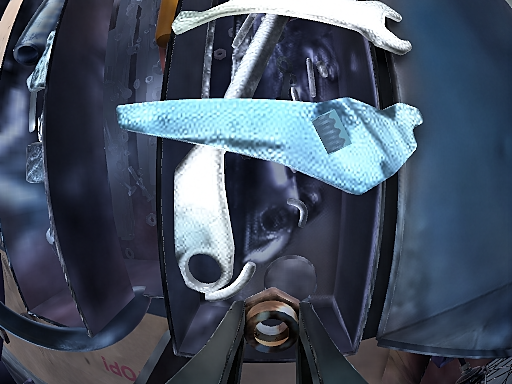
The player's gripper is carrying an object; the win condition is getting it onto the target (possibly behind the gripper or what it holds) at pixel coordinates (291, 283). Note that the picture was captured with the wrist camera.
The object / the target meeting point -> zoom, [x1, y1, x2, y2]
[190, 210, 350, 370]
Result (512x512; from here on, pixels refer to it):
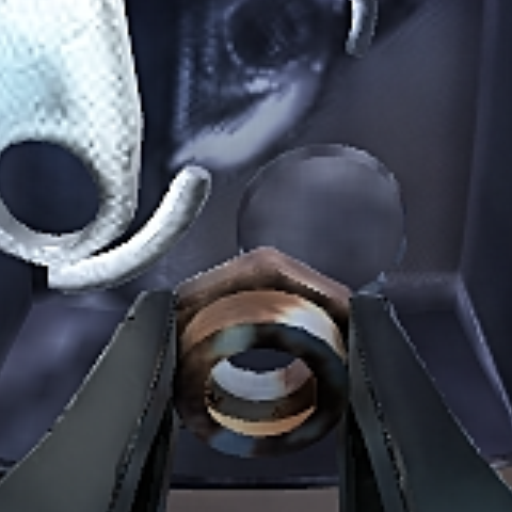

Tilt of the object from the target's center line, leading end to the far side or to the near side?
Far side

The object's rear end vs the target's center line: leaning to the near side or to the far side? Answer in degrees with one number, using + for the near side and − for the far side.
4

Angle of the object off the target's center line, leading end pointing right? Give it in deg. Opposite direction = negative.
1

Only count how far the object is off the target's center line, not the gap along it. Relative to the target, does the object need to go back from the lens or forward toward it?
Back from the lens, 2.2 mm.

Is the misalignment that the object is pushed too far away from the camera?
No
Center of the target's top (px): (323, 234)
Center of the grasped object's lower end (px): (261, 330)
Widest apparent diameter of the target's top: 167 px
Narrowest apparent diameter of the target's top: 141 px
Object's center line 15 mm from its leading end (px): (260, 389)
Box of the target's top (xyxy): [240, 159, 404, 302]
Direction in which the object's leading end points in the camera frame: [0.07, -0.01, 1.00]
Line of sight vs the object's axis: 31°
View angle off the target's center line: 29°
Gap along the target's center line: 30.3 mm
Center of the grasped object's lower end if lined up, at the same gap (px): (346, 329)
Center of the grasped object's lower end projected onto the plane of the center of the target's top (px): (256, 234)
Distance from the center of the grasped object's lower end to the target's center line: 12.1 mm
